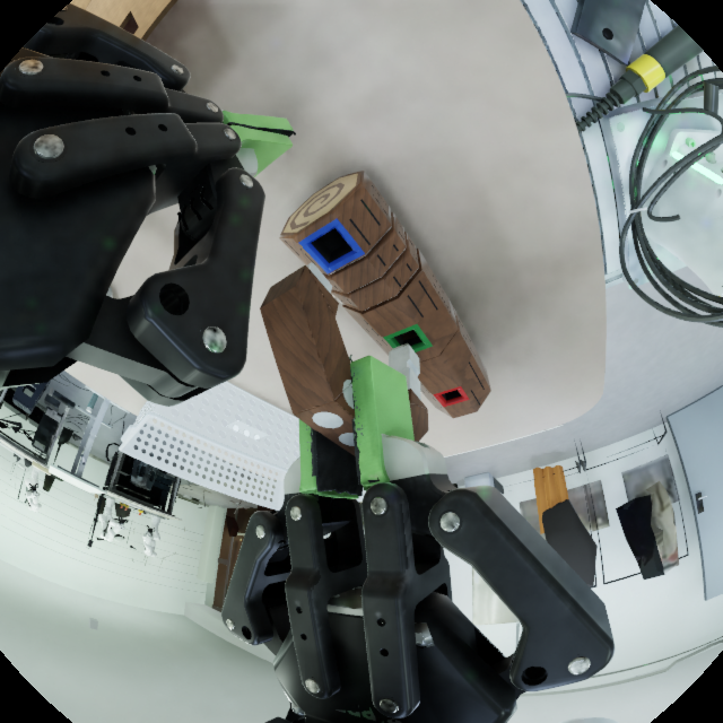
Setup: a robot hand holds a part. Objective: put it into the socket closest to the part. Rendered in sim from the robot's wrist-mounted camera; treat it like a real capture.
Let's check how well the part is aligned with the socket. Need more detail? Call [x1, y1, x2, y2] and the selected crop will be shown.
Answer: [330, 280, 450, 400]
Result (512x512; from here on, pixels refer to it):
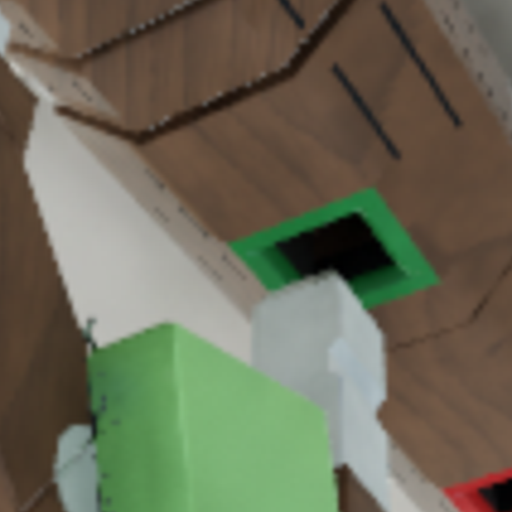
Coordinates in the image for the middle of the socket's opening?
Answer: [336, 263]
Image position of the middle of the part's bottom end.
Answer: [317, 301]
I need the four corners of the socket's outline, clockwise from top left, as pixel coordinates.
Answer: [263, 250], [360, 212], [407, 276], [313, 310]
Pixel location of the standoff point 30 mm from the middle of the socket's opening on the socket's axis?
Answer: [348, 455]
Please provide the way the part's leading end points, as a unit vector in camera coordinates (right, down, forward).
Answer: [0.09, -0.74, 0.67]
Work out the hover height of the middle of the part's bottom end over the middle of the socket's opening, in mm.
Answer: 10.5
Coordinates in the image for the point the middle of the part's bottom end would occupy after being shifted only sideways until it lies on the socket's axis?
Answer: [340, 325]
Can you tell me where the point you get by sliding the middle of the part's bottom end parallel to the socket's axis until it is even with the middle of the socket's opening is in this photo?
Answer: [314, 238]
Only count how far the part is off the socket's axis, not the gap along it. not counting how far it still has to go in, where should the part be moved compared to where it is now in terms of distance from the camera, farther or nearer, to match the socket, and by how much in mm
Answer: farther, 5.1 mm
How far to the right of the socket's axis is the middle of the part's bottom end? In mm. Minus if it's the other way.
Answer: -2.7
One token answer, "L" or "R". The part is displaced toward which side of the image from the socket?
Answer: L
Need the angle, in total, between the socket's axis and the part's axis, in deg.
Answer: 5.2
